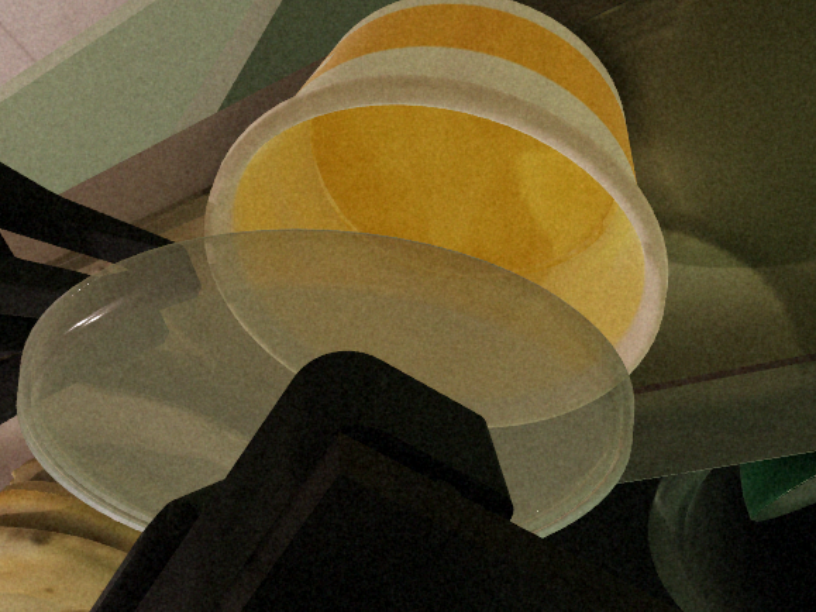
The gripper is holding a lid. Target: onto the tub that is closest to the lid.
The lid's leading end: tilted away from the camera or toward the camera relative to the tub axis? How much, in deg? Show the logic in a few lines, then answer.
Leading end at (333, 422)
10 mm back along its center line: (329, 469)
If it were straight, that would be at (320, 465)
The difference has a component of 1.9 px away from the camera
At about 2.81 px/mm, that's 1.9 / 2.81 = 0.7 mm
Its tail end leans asin(0.7 / 10) = 4° that way, so its leading end points toward the camera
Answer: 4° toward

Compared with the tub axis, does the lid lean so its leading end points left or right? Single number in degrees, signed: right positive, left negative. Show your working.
Leading end at (333, 422)
10 mm back along its center line: (329, 469)
If it were straight, that would be at (320, 465)
The difference has a component of 9.7 px right
At about 5.28 px/mm, that's 9.7 / 5.28 = 1.8 mm
Its tail end leans asin(1.8 / 10) = 10° that way, so its leading end points left
Answer: -10
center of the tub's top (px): (428, 287)
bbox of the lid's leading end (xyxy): [22, 225, 631, 543]
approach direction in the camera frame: [0.17, -0.70, 0.70]
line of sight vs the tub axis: 47°
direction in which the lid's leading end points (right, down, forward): [0.01, -0.78, 0.63]
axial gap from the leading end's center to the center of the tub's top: 41.0 mm
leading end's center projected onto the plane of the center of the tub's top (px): (379, 277)
